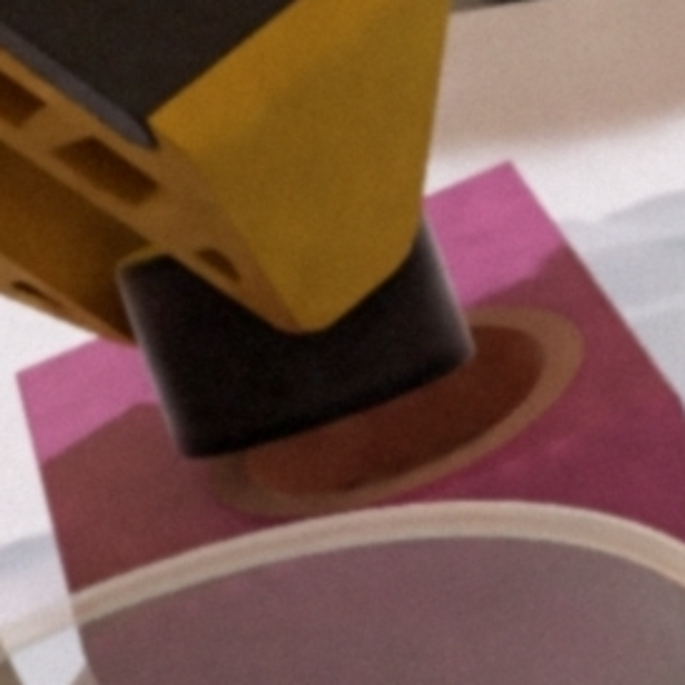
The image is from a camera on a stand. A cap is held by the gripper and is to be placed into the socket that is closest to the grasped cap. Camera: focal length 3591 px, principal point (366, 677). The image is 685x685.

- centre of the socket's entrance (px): (394, 408)
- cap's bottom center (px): (326, 404)
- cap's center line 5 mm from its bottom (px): (309, 356)
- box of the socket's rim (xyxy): [245, 326, 545, 494]
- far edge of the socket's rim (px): (370, 352)
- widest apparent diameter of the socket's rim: 320 px
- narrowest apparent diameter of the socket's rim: 125 px
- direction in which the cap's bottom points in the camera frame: [0.33, 0.92, 0.19]
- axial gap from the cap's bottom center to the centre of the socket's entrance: 4.6 mm
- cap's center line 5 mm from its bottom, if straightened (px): (308, 360)
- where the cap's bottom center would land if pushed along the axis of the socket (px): (343, 444)

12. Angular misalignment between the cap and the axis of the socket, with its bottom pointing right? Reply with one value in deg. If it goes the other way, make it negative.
-3

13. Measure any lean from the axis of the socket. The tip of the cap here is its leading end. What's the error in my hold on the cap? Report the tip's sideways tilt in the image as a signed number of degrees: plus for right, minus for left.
-3°

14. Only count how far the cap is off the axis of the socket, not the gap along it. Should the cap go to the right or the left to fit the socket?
It should go to the right.

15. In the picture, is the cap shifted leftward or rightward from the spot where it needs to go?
It's shifted leftward.

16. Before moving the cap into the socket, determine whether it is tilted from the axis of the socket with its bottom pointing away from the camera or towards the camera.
towards

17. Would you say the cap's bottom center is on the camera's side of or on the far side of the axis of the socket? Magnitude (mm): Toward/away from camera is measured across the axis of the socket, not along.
camera's side, 3.4 mm
